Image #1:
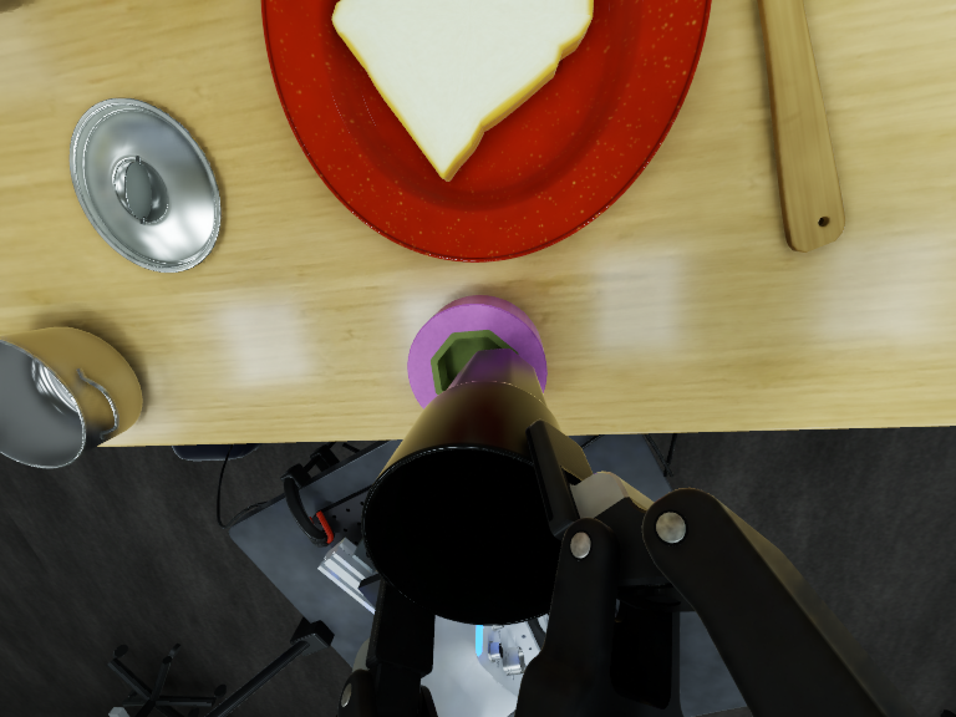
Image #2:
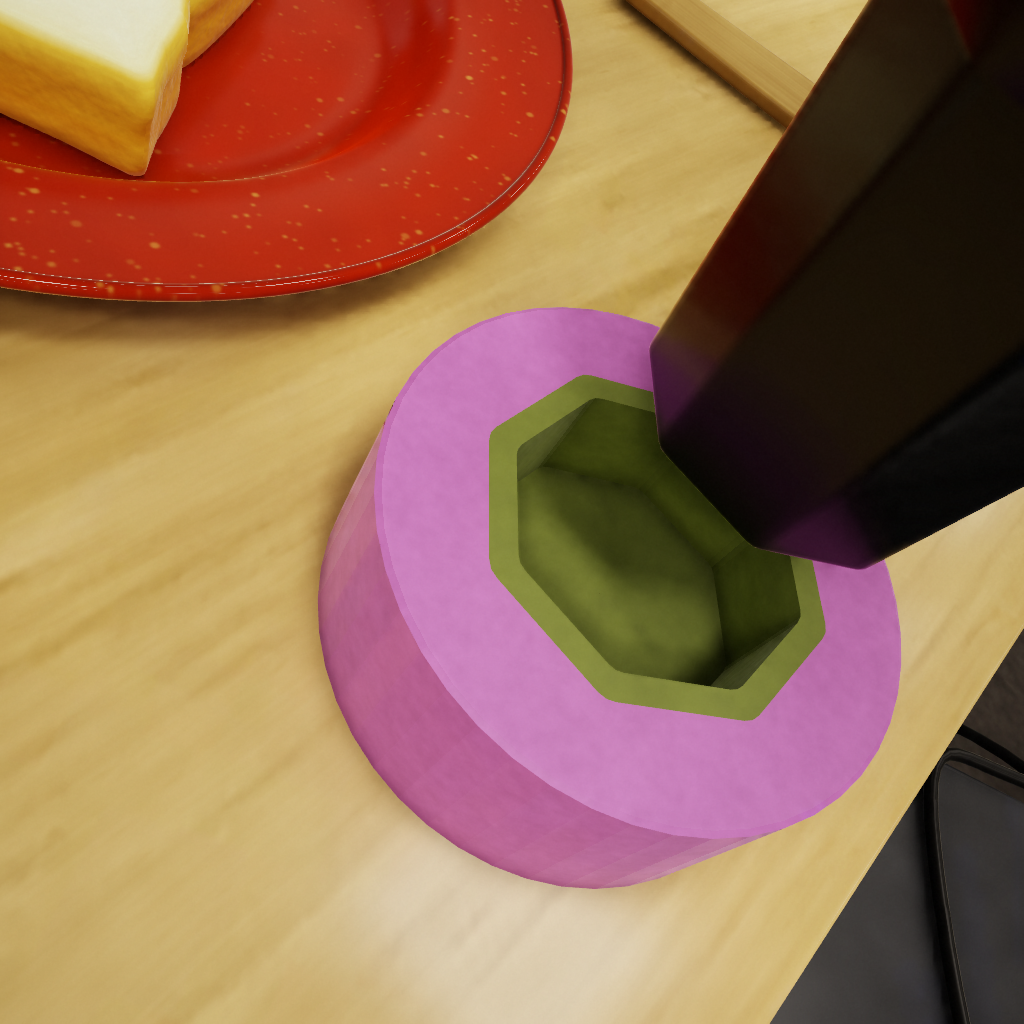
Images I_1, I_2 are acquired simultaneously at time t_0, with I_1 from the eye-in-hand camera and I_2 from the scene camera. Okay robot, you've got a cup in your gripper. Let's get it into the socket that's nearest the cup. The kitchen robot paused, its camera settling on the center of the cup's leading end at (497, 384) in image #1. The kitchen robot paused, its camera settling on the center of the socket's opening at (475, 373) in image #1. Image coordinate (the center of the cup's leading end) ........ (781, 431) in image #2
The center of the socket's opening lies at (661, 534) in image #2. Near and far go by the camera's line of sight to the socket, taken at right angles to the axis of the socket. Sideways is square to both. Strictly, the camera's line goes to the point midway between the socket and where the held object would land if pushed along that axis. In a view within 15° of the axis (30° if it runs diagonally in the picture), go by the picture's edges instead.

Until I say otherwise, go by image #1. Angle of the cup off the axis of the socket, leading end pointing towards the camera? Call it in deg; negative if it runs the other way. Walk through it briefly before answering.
If it were straight, the cup would be seen about 23° from end-on
It's seen about 24° from end-on
Its back end leans 24 - 23 = 1° away from the camera, so its leading end points towards the camera
Final answer: 1
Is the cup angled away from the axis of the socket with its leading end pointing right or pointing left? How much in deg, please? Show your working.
Leading end at (497, 384)
50 mm back along its center line: (491, 421)
If it were straight, that would be at (492, 421)
The difference has a component of 1.0 px left
At about 1.87 px/mm, that's 1.0 / 1.87 = 0.5 mm
Its back end leans asin(0.5 / 50) = 1° that way, so its leading end points right
Final answer: Right, 1°
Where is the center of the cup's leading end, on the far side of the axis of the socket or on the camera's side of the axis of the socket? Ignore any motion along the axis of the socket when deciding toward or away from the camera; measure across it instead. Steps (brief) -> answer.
Image #1: leading end at (497, 384), socket at (475, 373)
Image #2: leading end at (781, 431), socket at (661, 534)
Let g be the gap along the axis, d the offset away from image #1's camera, and s the offset to the right in image #1
s ≈ 16.4 mm
In image #1 it looks 2.7 mm out along the axis: 0.38 g + 0.92 d - 0.08 s = 2.7
In image #2 it looks 26.4 mm out along the axis: 0.69 g - 0.23 d + 0.68 s = 26.4
Solving: g = 20.7 mm, d = -4.2 mm
Final answer: Camera's side
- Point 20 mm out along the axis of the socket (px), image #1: (472, 384)
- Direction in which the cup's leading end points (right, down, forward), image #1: [0.11, -0.33, 0.94]
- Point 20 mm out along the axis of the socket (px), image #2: (725, 473)
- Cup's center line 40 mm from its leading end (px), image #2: (957, 269)
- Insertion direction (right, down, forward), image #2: [-0.38, 0.50, 0.78]
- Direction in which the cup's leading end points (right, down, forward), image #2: [-0.38, 0.49, 0.79]
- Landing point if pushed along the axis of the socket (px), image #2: (714, 494)
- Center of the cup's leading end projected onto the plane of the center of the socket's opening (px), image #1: (498, 373)
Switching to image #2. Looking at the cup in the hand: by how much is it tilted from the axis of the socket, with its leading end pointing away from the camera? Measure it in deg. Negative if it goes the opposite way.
1
